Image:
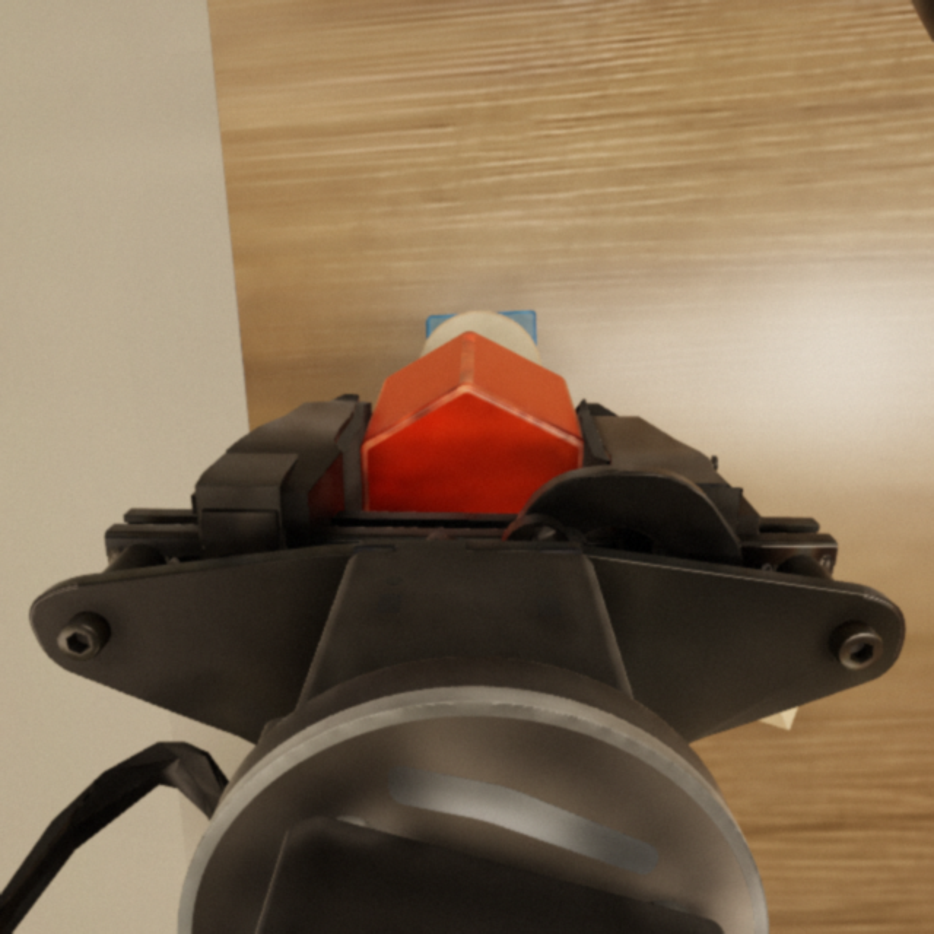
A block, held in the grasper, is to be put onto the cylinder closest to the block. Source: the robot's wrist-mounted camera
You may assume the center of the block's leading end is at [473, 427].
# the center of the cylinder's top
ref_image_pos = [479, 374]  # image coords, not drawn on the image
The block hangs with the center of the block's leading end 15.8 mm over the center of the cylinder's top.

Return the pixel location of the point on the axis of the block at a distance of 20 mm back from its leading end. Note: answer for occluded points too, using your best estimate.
[472, 461]

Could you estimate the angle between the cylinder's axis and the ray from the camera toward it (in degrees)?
4 deg

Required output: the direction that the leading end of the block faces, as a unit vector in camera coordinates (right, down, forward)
[0.03, -0.37, 0.93]

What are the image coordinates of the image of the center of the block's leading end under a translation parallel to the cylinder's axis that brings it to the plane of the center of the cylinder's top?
[477, 420]

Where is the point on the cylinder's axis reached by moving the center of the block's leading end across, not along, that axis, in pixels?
[475, 378]

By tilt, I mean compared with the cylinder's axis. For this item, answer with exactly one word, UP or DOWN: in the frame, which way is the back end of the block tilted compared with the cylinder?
DOWN

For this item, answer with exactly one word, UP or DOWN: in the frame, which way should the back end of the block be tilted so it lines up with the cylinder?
UP

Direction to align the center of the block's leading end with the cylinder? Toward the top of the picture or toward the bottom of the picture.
Up

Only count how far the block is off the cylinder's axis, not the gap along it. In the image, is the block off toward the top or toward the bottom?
Bottom

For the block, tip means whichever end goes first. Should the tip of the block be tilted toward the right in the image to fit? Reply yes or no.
yes

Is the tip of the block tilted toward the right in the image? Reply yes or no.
no

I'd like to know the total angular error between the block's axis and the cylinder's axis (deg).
13 deg
